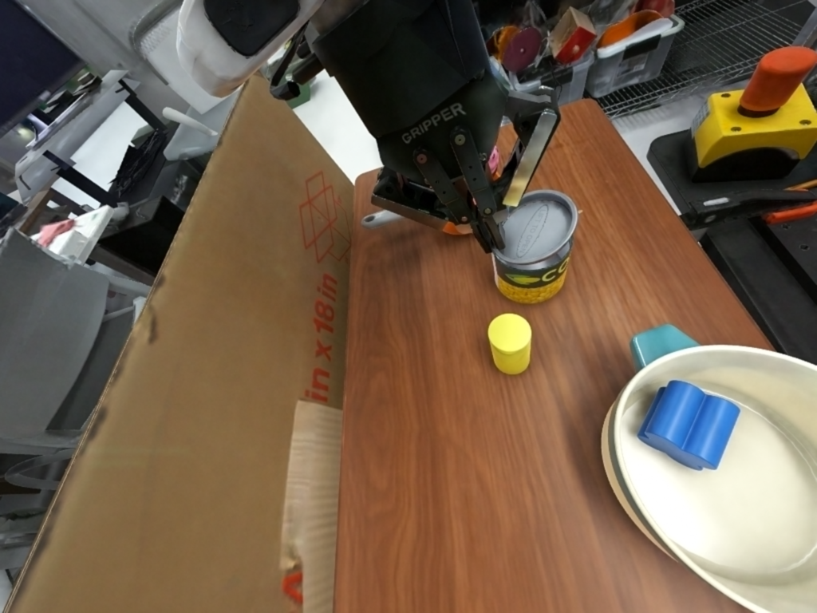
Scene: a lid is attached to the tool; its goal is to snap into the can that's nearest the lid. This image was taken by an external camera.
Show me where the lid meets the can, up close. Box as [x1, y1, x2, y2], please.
[470, 150, 620, 300]
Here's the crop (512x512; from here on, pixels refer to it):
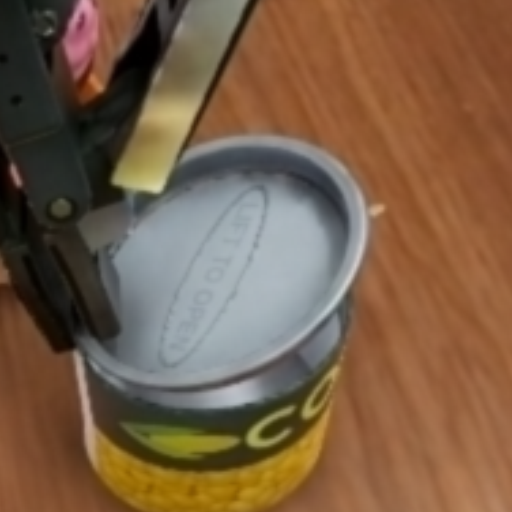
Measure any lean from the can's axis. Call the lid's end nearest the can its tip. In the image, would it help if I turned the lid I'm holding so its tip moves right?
No
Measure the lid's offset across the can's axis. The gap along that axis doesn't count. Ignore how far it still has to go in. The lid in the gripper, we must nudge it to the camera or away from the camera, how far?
Away from the camera, 3 mm.
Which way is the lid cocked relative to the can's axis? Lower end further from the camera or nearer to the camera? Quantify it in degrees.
Further, 6°
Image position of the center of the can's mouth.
[205, 305]
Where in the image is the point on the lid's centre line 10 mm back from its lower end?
[203, 256]
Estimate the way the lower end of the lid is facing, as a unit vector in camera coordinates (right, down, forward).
[0.59, 0.37, 0.72]
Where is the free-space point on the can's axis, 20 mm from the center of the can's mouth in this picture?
[207, 249]
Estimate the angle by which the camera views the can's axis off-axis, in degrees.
40°
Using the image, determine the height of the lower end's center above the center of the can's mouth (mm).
12 mm
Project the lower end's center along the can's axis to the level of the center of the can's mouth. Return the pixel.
[214, 313]
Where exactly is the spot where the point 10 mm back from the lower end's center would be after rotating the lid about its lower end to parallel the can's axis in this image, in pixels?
[217, 251]
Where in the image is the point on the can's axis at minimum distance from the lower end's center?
[206, 272]
